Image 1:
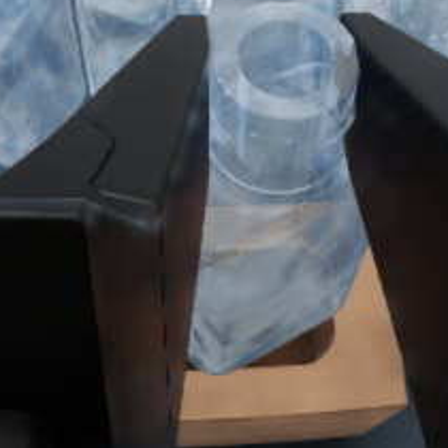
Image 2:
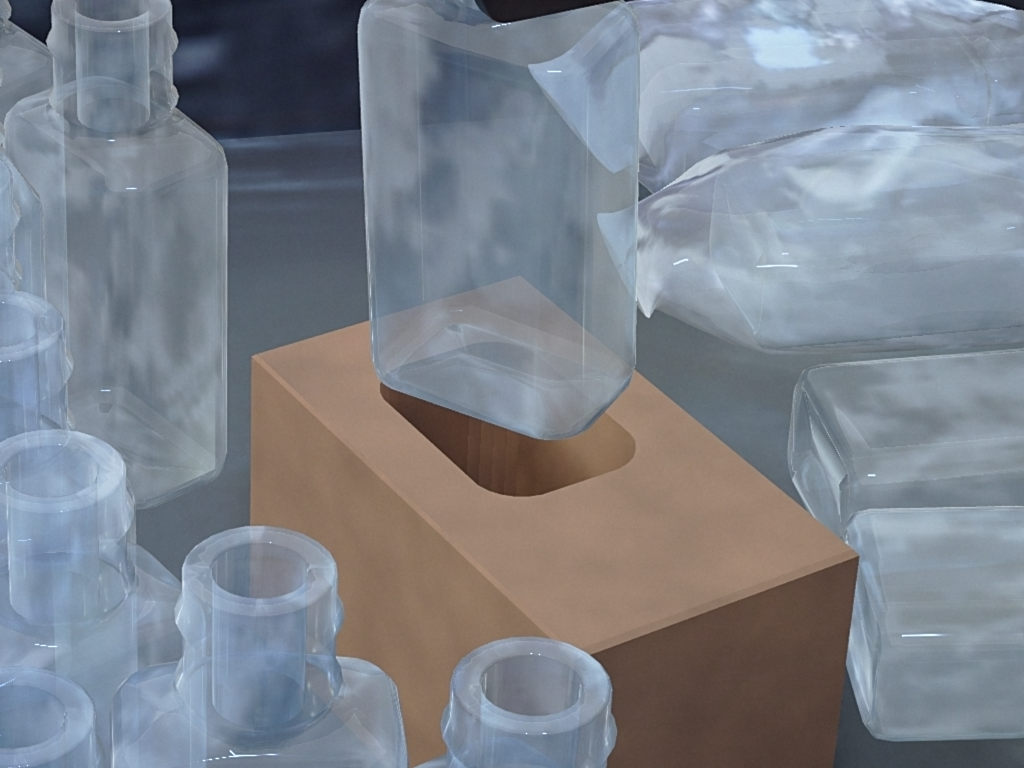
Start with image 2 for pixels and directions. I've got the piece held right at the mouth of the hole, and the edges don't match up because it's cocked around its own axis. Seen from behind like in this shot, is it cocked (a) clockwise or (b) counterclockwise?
b
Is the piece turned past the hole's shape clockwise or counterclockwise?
counterclockwise
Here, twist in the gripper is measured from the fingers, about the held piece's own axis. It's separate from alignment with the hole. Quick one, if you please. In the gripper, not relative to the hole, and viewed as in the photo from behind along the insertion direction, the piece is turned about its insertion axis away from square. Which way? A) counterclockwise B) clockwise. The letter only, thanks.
A
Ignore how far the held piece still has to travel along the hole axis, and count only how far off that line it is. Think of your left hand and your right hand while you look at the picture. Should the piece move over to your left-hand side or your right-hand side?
It should move over to the right-hand side.
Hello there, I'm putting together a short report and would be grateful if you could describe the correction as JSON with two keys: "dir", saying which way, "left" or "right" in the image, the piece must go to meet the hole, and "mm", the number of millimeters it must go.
{"dir": "right", "mm": 1}
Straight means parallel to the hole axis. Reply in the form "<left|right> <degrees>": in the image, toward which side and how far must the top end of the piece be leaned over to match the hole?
right 3
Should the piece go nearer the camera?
Yes
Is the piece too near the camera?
No
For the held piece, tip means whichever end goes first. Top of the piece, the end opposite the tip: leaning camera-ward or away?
Camera-ward
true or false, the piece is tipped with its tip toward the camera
false
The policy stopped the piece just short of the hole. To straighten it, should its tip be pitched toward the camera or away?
Its tip should be pitched toward the camera.
